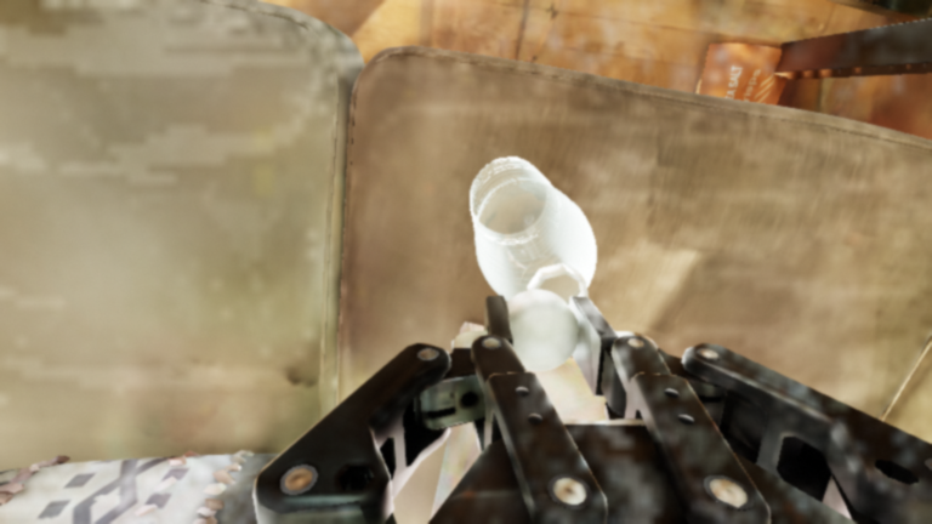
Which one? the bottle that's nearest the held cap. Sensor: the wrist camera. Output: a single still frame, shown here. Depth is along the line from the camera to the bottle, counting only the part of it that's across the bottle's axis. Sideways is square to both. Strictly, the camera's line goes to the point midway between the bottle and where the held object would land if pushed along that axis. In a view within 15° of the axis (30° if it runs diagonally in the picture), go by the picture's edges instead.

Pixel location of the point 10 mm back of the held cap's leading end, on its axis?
[540, 335]
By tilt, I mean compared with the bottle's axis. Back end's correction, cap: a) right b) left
b
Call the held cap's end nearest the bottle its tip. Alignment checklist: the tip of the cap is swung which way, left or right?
left
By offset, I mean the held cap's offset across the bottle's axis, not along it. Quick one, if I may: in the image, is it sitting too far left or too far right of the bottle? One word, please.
left
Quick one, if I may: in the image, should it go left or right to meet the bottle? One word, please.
right
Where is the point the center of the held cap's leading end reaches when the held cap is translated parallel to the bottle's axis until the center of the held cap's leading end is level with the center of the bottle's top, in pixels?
[532, 314]
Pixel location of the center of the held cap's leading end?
[535, 324]
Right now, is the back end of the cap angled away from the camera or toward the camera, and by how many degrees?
Toward the camera, 6 degrees
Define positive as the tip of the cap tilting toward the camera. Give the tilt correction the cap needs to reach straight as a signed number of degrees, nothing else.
6
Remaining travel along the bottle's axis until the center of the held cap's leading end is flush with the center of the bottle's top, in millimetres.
8 mm
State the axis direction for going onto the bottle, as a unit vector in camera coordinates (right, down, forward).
[-0.01, -0.37, 0.93]
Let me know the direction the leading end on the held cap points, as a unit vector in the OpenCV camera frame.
[-0.02, -0.26, 0.97]
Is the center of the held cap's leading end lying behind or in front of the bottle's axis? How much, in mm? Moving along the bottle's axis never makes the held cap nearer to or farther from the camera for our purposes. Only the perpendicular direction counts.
3 mm behind
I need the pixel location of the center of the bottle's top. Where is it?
[559, 298]
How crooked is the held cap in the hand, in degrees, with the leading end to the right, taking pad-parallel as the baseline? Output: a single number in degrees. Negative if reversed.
0
